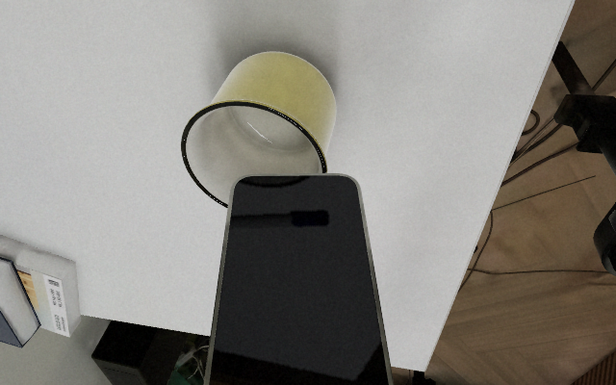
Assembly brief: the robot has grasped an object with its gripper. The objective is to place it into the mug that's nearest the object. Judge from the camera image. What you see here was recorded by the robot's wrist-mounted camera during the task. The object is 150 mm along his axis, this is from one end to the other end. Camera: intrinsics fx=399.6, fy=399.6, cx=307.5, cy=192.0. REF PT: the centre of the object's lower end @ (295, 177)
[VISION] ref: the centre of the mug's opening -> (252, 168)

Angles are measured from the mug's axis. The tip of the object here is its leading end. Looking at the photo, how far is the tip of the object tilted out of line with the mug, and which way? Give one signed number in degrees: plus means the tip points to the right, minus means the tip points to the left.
-12.8°

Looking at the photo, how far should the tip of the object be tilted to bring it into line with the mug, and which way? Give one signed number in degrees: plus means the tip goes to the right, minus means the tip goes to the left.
12.8°

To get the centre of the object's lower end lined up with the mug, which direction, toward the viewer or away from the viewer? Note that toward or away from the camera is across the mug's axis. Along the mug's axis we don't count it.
Away
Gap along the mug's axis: 12.5 mm
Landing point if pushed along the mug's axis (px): (299, 164)
